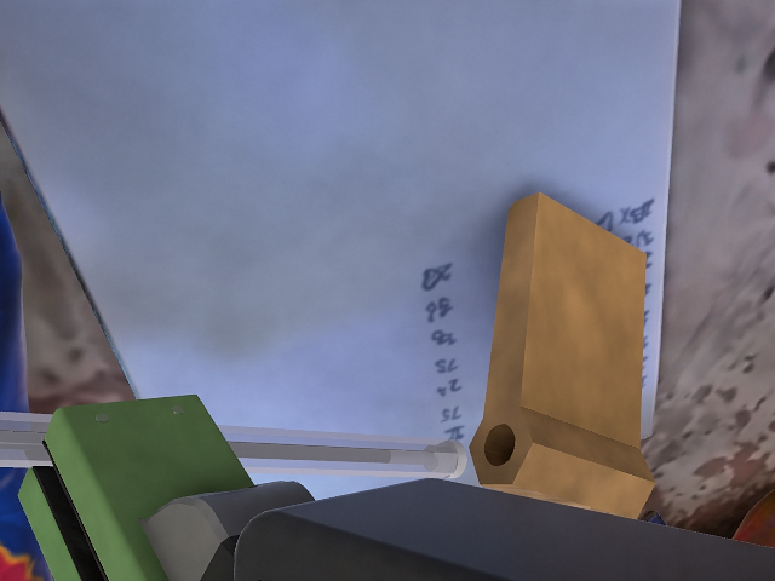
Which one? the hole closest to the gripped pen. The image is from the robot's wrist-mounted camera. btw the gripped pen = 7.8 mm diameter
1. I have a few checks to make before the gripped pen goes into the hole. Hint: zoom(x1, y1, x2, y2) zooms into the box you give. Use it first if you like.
zoom(250, 291, 540, 581)
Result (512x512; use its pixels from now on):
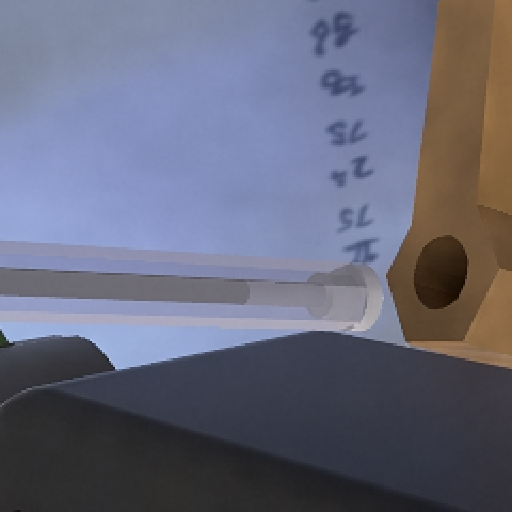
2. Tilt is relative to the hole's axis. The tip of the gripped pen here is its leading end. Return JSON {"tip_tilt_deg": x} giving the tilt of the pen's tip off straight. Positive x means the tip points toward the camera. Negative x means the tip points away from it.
{"tip_tilt_deg": -2}
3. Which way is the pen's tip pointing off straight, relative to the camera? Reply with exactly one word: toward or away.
away
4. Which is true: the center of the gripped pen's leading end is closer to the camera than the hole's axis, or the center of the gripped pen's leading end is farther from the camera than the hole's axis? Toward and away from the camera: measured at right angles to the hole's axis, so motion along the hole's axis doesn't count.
closer
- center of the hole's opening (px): [440, 272]
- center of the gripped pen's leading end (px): [364, 297]
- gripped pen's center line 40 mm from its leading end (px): [68, 284]
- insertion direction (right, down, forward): [0.78, 0.33, 0.54]
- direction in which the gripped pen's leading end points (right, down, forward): [0.79, 0.16, 0.59]
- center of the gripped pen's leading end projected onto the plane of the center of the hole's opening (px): [452, 322]
